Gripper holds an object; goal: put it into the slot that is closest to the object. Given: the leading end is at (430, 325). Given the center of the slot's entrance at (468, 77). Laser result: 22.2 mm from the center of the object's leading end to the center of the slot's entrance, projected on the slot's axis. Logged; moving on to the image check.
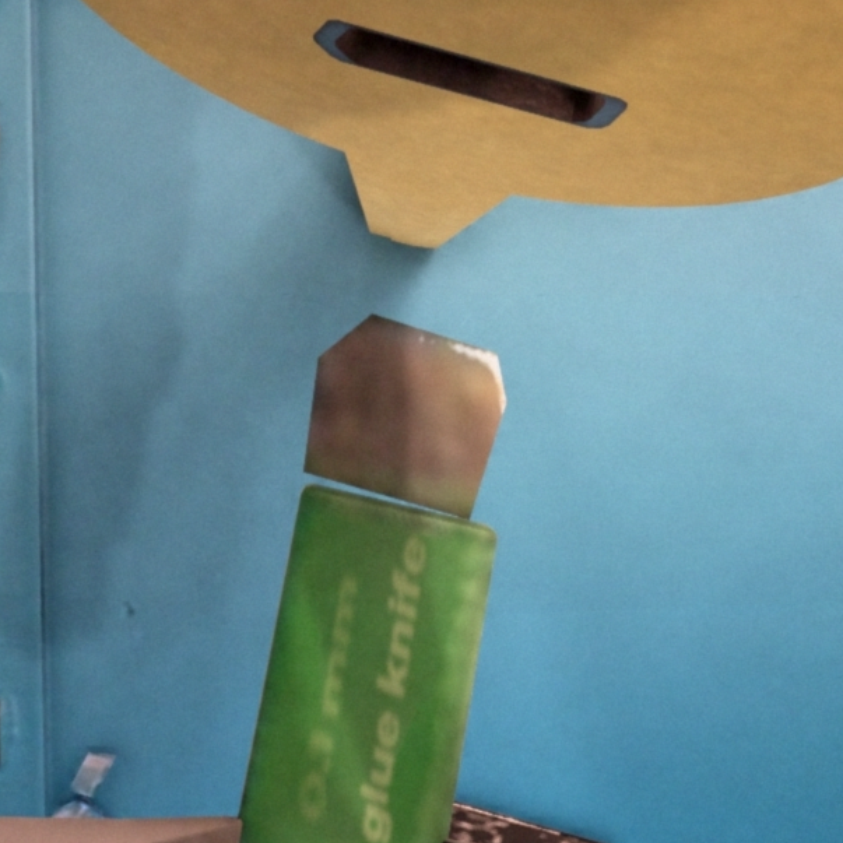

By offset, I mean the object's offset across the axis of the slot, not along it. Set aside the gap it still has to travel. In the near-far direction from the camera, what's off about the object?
It's too far from the camera.

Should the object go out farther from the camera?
No

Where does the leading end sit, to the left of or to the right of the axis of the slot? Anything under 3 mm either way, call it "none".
none

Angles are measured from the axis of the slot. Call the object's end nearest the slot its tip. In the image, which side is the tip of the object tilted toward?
Left

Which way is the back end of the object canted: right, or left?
It's canted right.

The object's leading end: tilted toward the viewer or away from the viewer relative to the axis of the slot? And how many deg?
2 degrees away
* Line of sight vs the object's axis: 84 degrees
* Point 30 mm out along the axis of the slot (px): (397, 397)
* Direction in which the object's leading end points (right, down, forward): [0.19, -0.98, 0.00]
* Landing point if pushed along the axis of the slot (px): (477, 116)
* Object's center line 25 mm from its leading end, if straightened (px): (378, 557)
